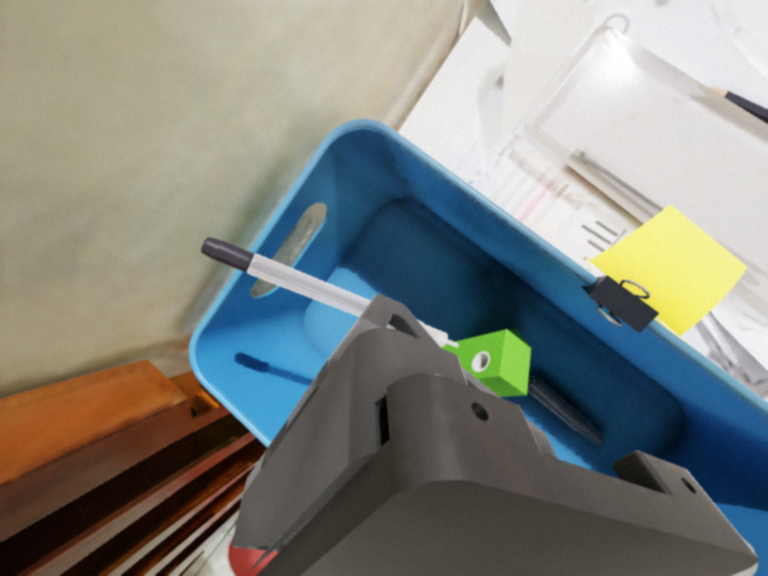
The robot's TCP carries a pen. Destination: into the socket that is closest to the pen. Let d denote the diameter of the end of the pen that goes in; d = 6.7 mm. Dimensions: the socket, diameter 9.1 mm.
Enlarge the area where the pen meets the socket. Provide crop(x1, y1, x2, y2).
crop(430, 280, 530, 380)
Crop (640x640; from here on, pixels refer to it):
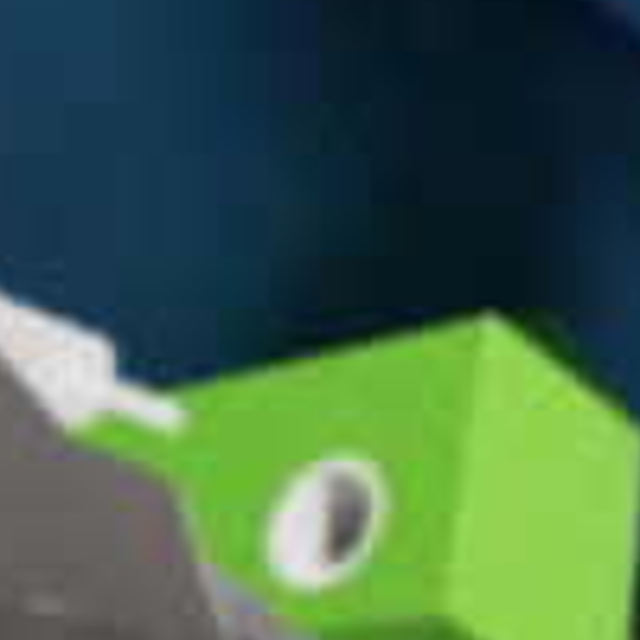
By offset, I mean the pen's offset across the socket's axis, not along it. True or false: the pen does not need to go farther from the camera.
False
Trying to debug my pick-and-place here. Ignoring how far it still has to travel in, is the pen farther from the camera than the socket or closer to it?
Closer
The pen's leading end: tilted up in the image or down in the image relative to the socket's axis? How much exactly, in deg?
up, 11 degrees
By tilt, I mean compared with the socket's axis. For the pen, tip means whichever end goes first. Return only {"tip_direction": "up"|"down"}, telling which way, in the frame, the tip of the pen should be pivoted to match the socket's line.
{"tip_direction": "down"}
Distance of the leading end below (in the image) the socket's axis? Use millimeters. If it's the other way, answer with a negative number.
0
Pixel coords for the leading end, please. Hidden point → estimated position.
(179, 420)
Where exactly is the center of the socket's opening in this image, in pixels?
(324, 522)
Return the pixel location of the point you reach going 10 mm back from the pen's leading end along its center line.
(72, 377)
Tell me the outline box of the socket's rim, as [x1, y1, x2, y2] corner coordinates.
[278, 469, 372, 576]
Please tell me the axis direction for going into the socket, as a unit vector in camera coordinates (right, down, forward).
[0.76, 0.55, 0.35]
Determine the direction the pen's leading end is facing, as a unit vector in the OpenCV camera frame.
[0.86, 0.37, 0.35]
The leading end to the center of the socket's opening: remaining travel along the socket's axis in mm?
18 mm
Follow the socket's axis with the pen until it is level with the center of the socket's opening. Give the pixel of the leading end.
(342, 535)
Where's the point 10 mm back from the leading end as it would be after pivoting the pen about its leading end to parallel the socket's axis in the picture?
(85, 353)
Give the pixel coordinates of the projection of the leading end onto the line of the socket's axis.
(164, 408)
